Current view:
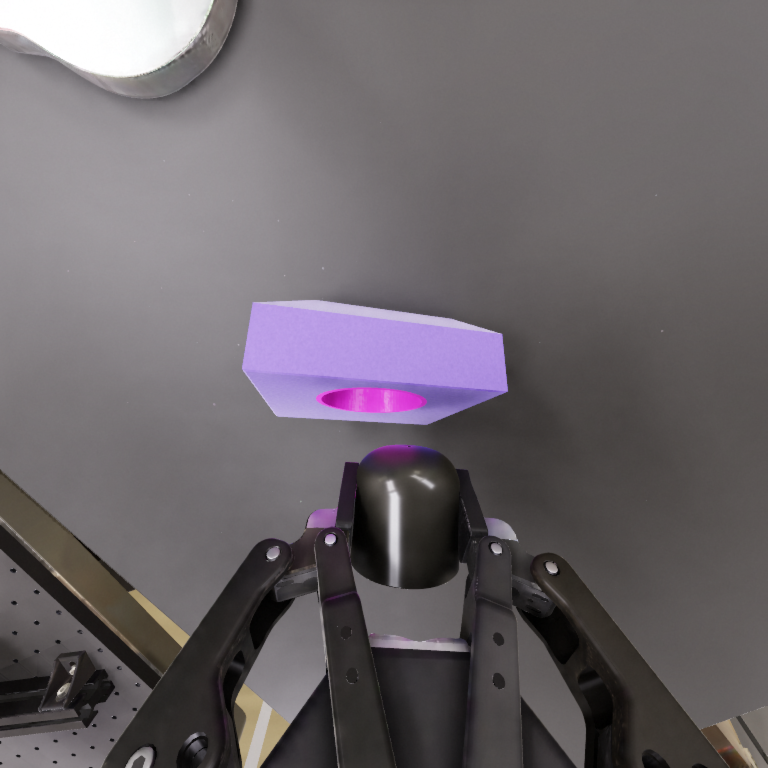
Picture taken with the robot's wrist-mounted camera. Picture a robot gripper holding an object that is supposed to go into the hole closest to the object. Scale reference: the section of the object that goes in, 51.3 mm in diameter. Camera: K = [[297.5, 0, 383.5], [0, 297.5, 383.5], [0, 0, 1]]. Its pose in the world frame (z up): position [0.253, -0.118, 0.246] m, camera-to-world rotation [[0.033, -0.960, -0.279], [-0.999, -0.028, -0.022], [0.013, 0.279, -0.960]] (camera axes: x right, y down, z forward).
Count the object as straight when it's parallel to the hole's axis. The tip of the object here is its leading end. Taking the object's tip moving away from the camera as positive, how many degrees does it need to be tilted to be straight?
10.9°

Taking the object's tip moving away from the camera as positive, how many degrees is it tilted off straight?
-10.9°
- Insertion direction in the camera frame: [0.02, -0.96, 0.28]
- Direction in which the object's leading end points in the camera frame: [0.05, -0.99, 0.09]
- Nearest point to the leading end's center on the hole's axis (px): (370, 445)

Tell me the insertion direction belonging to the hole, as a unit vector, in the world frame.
[0.84, 0.00, -0.54]

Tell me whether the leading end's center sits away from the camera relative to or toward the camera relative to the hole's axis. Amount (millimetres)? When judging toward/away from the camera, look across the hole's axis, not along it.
Unclear from this view: probably between 4.0 mm toward and 6.0 mm away. I'd look again from closer, or from another side.
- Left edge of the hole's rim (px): (322, 401)
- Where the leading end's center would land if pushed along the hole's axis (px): (407, 402)
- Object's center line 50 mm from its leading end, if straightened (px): (408, 558)
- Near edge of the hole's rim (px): (368, 389)

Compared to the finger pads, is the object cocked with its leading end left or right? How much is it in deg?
Left, 1.0°

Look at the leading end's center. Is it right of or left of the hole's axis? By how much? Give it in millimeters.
Right, 18.9 mm

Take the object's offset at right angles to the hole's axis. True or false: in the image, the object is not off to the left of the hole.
True

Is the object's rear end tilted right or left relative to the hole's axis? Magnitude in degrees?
Left, 1.6°

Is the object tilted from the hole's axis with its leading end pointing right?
Yes
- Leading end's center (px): (407, 446)
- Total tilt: 11.1°
